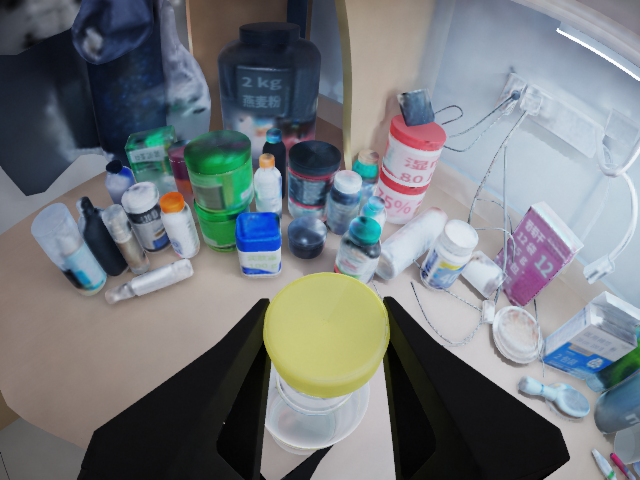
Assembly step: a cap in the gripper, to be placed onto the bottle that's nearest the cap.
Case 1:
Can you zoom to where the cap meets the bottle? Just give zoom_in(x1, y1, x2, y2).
zoom_in(260, 260, 440, 440)
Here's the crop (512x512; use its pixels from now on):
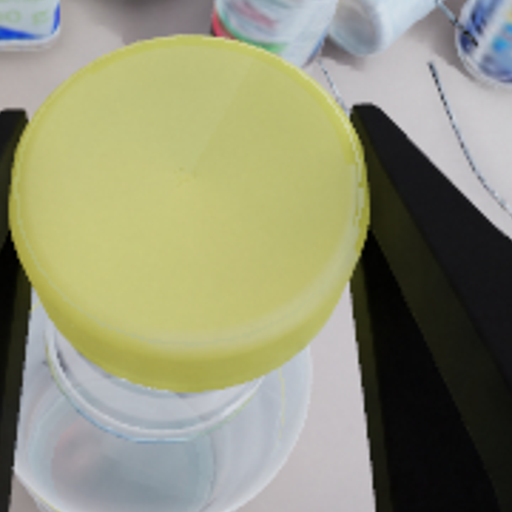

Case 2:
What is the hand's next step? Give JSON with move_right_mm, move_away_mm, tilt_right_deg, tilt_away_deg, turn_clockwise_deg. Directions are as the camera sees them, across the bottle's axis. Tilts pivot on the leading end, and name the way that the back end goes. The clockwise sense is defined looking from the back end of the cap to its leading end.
{"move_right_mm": -0.9, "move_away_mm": 2.5, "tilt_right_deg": 6, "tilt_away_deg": 1, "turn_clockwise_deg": 0}

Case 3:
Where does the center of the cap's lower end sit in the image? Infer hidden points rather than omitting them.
(189, 238)

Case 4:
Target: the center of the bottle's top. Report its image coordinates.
(171, 287)

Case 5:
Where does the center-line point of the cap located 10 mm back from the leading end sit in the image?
(189, 206)

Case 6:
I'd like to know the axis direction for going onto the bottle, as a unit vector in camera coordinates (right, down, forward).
[-0.08, 0.66, 0.75]

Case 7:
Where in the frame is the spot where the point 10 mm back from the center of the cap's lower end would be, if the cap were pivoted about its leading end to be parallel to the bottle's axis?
(197, 207)

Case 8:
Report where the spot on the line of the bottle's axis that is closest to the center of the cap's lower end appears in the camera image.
(187, 219)
